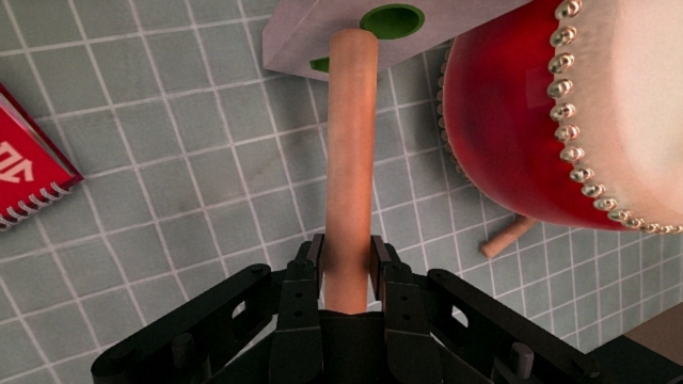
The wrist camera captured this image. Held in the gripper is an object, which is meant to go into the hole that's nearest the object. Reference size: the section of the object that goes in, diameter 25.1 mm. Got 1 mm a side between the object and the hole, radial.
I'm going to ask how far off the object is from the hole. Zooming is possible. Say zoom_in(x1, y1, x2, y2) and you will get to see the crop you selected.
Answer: zoom_in(230, 0, 470, 240)
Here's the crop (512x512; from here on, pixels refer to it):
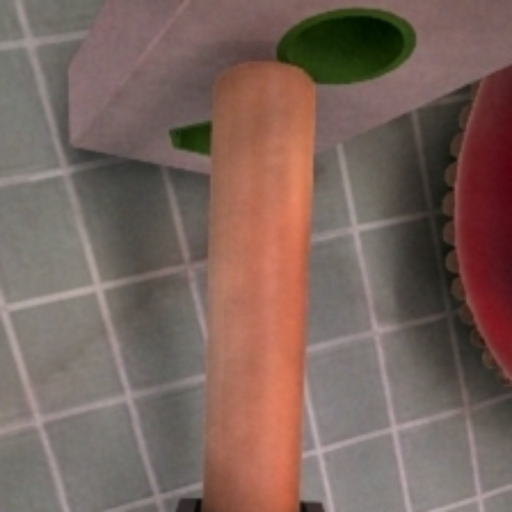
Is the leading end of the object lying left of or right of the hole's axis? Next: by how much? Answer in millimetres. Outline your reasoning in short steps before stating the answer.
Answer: Leading end at (264, 78), hole at (344, 51)
Gap along the axis ≈ 6.2 mm
Pushed straight in, it lands at (265, 51)
Its miss has a component of 79.9 px left
Scale that way ≈ 4.22 px/mm
Offset = 79.9 / 4.22 = 18.9 mm
Answer: Left, 18.9 mm
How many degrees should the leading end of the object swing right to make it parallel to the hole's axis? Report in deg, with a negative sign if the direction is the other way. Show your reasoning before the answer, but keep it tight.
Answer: Leading end at (264, 78)
50 mm back along its center line: (257, 290)
If it were straight, that would be at (260, 289)
The difference has a component of 3.5 px left
At about 3.88 px/mm, that's 3.5 / 3.88 = 0.9 mm
Its back end leans asin(0.9 / 50) = 1° that way, so its leading end points right
Answer: -1
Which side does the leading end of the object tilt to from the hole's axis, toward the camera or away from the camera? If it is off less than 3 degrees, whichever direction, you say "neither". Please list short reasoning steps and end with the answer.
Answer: If it were straight, the object would be seen about 65° from end-on
It's seen about 70° from end-on
Its back end leans 70 - 65 = 5° away from the camera, so its leading end points toward the camera
Answer: Toward
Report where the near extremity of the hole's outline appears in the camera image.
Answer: (350, 15)
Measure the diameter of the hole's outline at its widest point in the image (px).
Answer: 118 px
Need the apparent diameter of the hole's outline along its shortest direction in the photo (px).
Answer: 63 px
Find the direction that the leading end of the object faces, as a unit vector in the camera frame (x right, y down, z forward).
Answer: [0.02, -0.98, -0.21]
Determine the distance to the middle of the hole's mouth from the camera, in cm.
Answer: 15.3 cm
